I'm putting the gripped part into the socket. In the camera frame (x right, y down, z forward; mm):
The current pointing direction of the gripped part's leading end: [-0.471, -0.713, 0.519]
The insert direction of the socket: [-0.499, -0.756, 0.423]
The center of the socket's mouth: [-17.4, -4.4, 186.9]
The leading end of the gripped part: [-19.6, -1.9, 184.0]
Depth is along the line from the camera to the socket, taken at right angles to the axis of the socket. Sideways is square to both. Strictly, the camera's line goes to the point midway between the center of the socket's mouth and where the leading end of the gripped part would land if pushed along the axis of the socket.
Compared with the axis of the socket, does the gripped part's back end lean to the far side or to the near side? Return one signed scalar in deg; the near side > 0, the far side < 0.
6
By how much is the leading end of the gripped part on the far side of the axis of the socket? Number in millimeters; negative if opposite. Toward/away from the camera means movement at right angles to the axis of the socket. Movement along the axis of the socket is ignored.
-1.9
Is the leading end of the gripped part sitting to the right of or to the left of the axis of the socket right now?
Left
